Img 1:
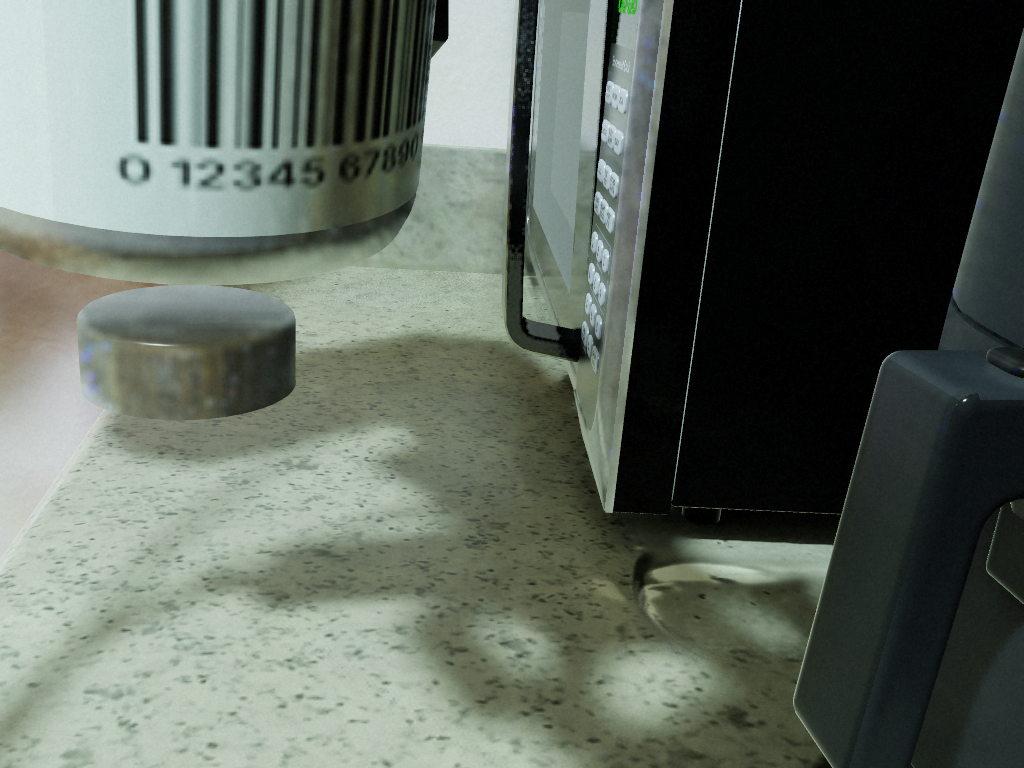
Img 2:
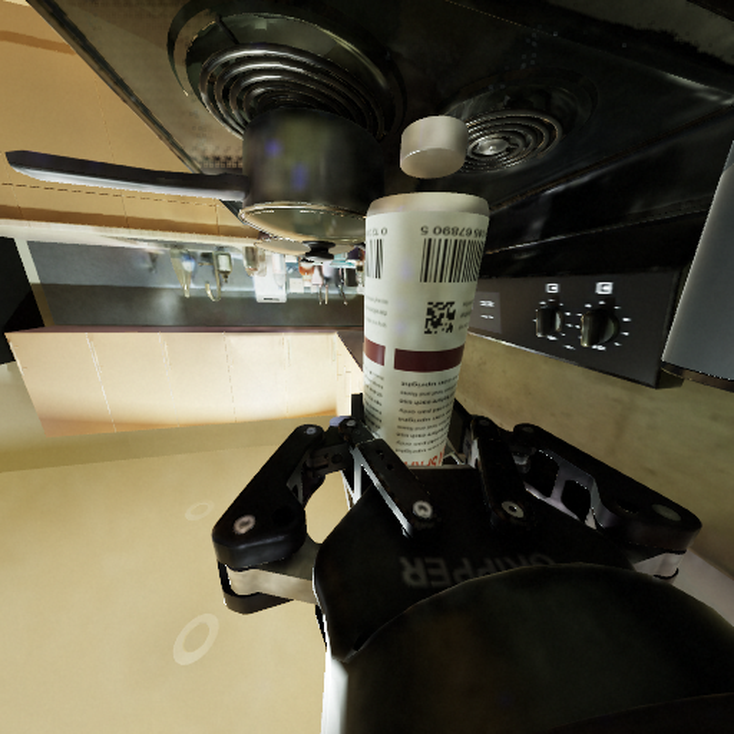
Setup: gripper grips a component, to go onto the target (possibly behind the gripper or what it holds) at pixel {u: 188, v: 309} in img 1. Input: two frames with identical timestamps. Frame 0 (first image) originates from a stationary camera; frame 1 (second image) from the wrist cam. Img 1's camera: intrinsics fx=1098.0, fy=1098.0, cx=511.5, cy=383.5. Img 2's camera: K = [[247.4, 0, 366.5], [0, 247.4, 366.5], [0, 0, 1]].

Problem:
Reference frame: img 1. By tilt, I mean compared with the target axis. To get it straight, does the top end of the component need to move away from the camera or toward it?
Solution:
Away

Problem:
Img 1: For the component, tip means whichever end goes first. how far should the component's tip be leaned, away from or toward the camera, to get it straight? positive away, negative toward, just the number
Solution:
-7°

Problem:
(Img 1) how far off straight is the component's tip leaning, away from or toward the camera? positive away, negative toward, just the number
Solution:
+7°

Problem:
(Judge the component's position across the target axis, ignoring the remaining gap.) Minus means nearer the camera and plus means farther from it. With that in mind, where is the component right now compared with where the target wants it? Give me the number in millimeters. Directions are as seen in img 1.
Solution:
-2.6 mm

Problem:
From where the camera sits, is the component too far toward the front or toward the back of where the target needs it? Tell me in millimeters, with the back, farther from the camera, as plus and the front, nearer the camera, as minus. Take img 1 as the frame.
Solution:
-2.6 mm
